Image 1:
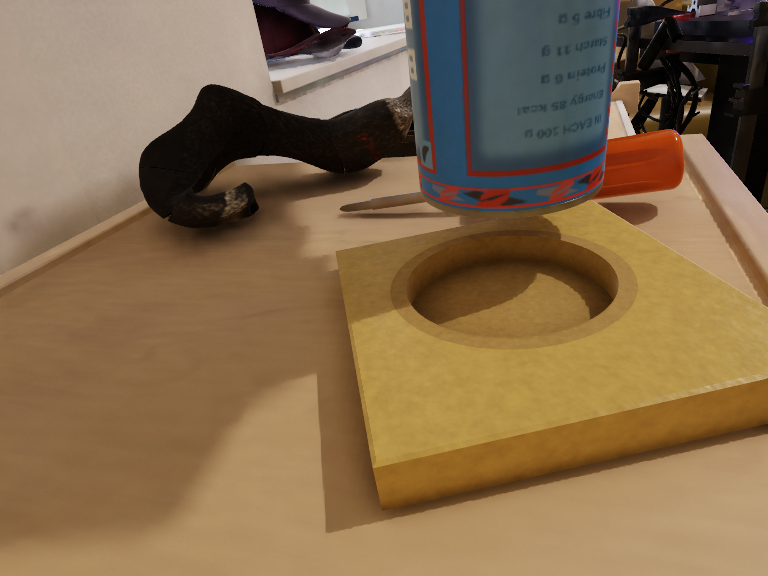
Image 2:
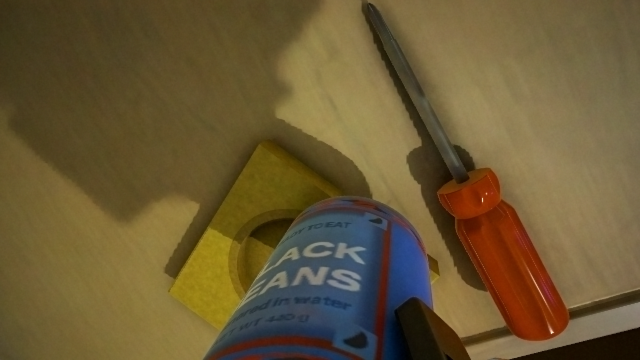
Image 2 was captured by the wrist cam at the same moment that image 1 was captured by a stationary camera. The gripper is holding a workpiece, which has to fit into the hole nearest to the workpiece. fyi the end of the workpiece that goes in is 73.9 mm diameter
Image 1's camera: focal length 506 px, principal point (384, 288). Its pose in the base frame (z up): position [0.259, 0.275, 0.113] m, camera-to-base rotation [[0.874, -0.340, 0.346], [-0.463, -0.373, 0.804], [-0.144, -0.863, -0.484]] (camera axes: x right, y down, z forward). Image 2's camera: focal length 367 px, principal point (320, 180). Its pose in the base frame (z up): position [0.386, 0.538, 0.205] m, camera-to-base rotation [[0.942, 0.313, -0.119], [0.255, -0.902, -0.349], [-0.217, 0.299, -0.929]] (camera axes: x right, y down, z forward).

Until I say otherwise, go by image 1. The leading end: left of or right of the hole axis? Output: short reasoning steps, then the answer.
Leading end at (507, 184), hole at (506, 278)
Gap along the axis ≈ 20.3 mm
Pushed straight in, it lands at (509, 228)
Its miss has a component of 3.7 px right
Scale that way ≈ 2.55 px/mm
Offset = 3.7 / 2.55 = 1.5 mm
Final answer: right
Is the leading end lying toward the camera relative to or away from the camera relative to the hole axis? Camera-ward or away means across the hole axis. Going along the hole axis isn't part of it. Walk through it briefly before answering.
Image 1: leading end at (507, 184), hole at (506, 278)
Image 2: leading end at (352, 262), hole at (294, 275)
Let g be the gap along the axis, d the offset away from image 1's camera, and s the offset to the right in image 1
s ≈ 1.5 mm
In image 1 it looks 39.6 mm out along the axis: 0.87 g + 0.49 d = 39.6
In image 2 it looks -19.1 mm out along the axis: 0.59 g - 0.7 d + 0.4 s = -19.1
Solving: g = 20.1 mm, d = 45.1 mm
Final answer: away
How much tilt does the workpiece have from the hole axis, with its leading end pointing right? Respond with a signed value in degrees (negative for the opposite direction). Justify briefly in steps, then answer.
Leading end at (507, 184)
50 mm back along its center line: (507, 54)
If it were straight, that would be at (504, 55)
The difference has a component of 3.0 px right
At about 2.79 px/mm, that's 3.0 / 2.79 = 1.1 mm
Its rear end leans asin(1.1 / 50) = 1° that way, so its leading end points left
Final answer: -1
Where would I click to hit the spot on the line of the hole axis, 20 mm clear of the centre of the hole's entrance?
(505, 228)
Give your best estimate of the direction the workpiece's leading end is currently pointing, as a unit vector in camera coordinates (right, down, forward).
[0.13, 0.86, 0.50]
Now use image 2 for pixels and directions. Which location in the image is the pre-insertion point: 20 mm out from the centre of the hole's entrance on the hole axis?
(284, 294)
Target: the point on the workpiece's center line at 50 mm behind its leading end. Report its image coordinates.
(335, 331)
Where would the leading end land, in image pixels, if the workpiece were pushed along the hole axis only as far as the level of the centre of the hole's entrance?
(357, 244)
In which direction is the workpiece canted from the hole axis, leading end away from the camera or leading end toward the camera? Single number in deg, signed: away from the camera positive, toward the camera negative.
-1
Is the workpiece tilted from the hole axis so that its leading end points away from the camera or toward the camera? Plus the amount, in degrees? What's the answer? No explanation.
toward, 1°
